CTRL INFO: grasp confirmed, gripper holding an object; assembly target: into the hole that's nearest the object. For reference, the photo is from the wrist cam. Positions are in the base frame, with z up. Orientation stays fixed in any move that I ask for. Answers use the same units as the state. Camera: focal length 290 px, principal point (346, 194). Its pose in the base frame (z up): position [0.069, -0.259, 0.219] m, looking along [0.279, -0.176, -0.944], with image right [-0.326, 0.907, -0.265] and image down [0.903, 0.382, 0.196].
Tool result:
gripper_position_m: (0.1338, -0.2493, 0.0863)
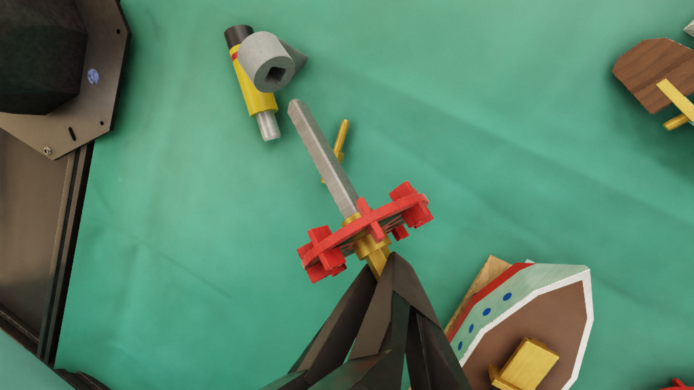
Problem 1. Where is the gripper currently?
(0.1338, -0.2493, 0.0863)
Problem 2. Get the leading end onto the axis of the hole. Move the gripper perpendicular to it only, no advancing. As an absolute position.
(0.1330, -0.2493, 0.0879)
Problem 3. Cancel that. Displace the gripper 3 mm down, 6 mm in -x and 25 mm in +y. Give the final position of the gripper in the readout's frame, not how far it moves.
(0.1278, -0.2243, 0.0833)
